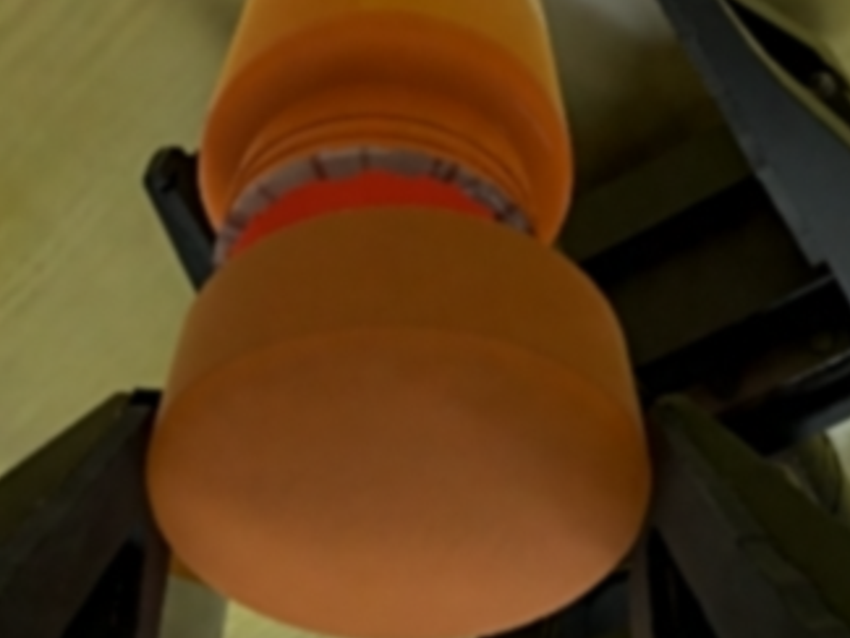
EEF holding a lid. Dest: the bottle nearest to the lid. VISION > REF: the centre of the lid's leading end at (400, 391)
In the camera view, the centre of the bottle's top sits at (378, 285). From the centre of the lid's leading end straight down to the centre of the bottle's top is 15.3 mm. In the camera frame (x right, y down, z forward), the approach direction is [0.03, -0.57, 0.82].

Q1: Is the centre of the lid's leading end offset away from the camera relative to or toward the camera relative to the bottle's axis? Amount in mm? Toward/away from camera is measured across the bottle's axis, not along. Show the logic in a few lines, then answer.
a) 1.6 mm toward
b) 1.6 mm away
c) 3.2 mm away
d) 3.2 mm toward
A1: Leading end at (400, 391), bottle at (378, 285)
Gap along the axis ≈ 15.3 mm
Pushed straight on, it lands at (404, 296)
Its miss has a component of 9.7 px away from the camera
Scale that way ≈ 5.89 px/mm
Offset = 9.7 / 5.89 = 1.6 mm
Final answer: b
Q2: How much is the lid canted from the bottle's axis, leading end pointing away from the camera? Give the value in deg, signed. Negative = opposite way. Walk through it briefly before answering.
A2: If it were straight, the lid would be seen about 50° from end-on
It's seen about 45° from end-on
Its rear end leans 50 - 45 = 5° toward the camera, so its leading end points away from the camera
Final answer: 5
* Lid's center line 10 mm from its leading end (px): (399, 458)
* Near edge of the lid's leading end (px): (412, 203)
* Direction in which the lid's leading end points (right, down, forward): [0.02, -0.49, 0.87]
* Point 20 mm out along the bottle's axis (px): (370, 414)
